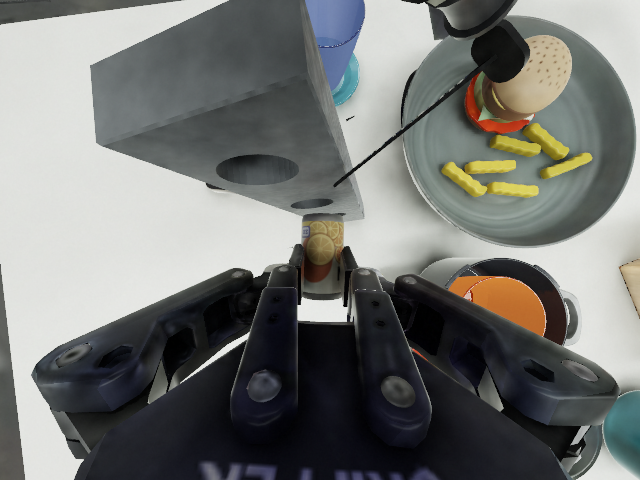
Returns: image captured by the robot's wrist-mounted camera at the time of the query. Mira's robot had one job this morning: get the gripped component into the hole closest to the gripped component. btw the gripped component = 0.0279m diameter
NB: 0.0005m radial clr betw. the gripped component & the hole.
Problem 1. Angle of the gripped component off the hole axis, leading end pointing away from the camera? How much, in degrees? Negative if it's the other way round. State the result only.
1
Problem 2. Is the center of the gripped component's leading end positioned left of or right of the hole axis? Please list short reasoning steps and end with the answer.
Leading end at (322, 216), hole at (312, 204)
Gap along the axis ≈ 9.5 mm
Pushed straight in, it lands at (321, 202)
Its miss has a component of 9.2 px right
Scale that way ≈ 1.52 px/mm
Offset = 9.2 / 1.52 = 6.1 mm
Final answer: Right
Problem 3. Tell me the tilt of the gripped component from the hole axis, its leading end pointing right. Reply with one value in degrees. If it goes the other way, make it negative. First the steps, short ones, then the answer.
Leading end at (322, 216)
50 mm back along its center line: (321, 294)
If it were straight, that would be at (331, 293)
The difference has a component of 10.5 px left
At about 1.56 px/mm, that's 10.5 / 1.56 = 6.7 mm
Its back end leans asin(6.7 / 50) = 8° that way, so its leading end points right
Final answer: 8
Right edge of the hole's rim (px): (333, 201)
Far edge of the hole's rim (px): (313, 208)
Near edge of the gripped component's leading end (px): (322, 212)
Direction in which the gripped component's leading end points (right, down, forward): [0.02, -1.00, 0.05]
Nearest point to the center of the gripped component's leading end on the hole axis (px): (313, 218)
